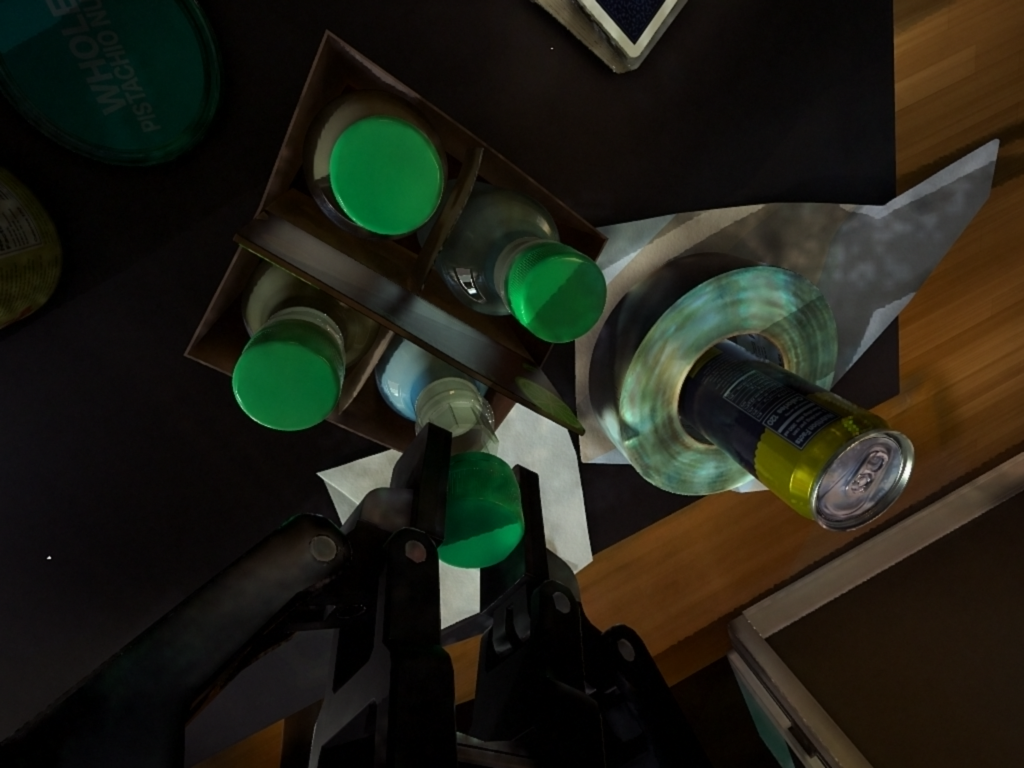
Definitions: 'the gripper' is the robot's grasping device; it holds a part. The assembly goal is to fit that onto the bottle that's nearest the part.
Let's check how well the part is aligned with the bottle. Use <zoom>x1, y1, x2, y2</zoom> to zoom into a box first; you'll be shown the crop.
<zoom>400, 370, 580, 550</zoom>
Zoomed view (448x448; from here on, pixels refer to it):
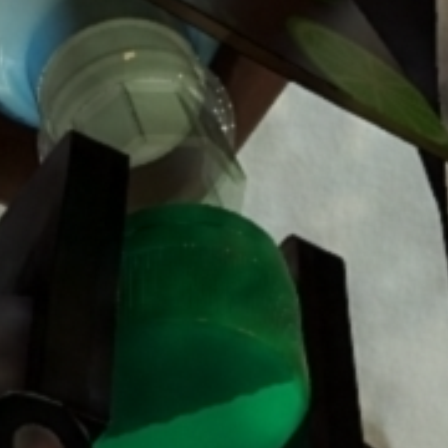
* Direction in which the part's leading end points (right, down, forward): [-0.11, -0.50, 0.86]
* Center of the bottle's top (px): (164,207)
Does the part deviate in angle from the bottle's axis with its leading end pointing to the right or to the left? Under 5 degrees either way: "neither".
Right
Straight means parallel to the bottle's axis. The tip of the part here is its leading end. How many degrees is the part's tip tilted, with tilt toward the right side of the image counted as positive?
10°
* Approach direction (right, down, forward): [-0.26, -0.39, 0.88]
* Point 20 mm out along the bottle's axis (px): (199,304)
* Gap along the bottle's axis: 11 mm
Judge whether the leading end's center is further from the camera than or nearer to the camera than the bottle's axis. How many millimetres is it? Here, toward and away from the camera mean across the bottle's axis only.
Further, 4 mm
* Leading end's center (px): (178,290)
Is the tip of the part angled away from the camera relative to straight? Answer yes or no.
no
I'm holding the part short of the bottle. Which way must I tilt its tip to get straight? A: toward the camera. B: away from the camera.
B
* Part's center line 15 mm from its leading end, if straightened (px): (207,373)
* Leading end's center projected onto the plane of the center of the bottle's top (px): (160,237)
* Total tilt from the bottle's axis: 11 degrees
